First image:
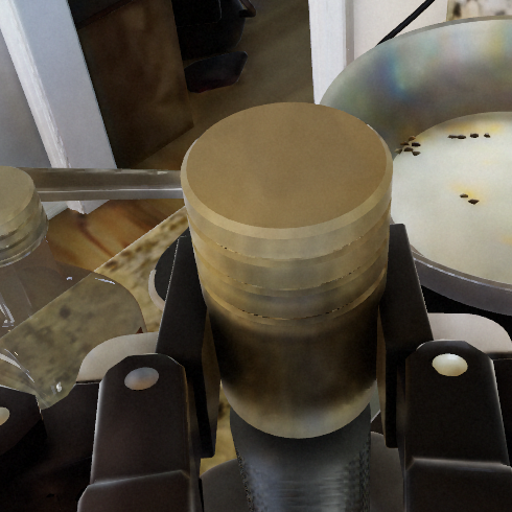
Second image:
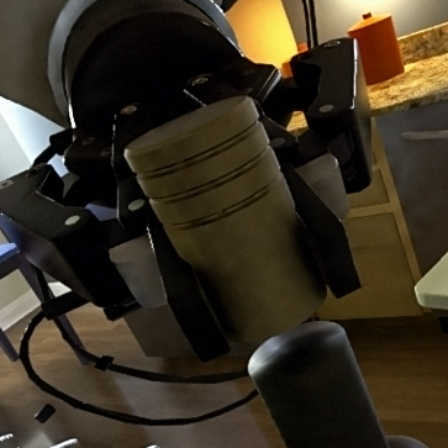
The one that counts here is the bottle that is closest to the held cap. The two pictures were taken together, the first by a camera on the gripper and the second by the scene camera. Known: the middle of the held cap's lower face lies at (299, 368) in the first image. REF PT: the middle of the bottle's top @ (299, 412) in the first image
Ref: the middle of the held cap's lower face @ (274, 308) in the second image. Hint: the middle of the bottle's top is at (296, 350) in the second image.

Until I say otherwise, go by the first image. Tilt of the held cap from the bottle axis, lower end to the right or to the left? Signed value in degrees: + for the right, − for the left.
-1
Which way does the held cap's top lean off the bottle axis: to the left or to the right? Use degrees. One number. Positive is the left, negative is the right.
-1
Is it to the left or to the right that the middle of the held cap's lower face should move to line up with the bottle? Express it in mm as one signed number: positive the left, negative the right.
1
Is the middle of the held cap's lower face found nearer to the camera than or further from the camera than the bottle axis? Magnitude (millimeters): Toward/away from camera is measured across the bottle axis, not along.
0 mm
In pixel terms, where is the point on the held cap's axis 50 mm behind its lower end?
(286, 164)
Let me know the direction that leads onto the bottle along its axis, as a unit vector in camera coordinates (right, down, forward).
[0.07, 0.73, 0.68]
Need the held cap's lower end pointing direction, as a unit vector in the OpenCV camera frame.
[0.05, 0.74, 0.67]
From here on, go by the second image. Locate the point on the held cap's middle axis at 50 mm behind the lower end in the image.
(188, 126)
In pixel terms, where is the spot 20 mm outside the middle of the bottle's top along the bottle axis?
(269, 289)
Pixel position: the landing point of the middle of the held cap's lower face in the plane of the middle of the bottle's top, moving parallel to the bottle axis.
(294, 352)
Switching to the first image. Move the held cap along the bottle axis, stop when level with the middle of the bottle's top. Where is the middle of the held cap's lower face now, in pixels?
(303, 410)
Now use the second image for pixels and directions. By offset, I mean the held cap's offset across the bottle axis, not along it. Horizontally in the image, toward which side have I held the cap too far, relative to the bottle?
The left.
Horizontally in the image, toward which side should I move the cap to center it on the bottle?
The right.
